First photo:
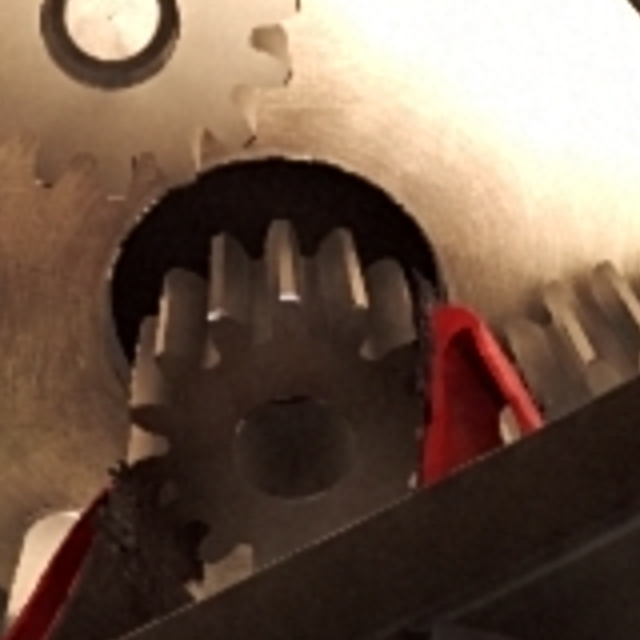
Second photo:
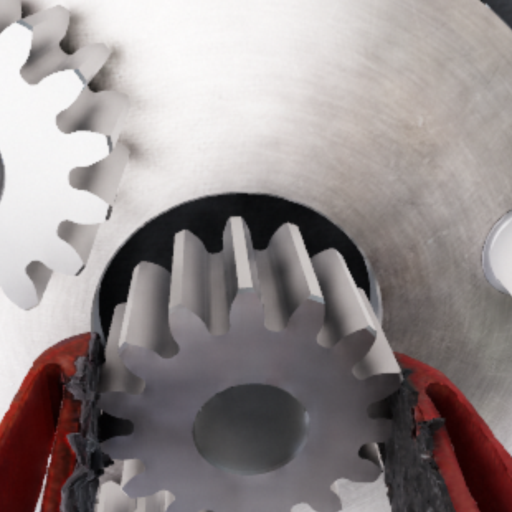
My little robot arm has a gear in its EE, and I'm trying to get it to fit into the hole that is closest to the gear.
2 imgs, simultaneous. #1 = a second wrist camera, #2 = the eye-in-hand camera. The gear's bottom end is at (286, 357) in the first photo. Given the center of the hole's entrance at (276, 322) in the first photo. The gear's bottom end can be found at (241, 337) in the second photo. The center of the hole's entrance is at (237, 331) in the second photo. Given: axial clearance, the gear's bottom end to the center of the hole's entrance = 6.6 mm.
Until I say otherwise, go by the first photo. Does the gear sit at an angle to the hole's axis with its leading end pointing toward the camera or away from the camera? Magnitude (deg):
toward, 1°

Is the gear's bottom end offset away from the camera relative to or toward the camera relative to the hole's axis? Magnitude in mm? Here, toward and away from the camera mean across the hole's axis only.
away, 2.5 mm

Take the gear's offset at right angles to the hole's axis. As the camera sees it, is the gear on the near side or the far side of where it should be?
the far side

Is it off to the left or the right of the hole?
right
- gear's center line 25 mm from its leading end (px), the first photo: (293, 449)
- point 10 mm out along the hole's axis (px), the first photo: (277, 352)
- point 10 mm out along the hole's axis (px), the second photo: (240, 362)
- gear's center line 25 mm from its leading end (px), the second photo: (251, 429)
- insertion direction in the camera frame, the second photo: [0.04, -0.35, 0.93]
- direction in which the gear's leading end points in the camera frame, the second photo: [0.05, -0.34, 0.94]
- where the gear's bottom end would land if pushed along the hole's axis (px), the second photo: (239, 317)
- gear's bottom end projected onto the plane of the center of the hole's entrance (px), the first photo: (285, 336)
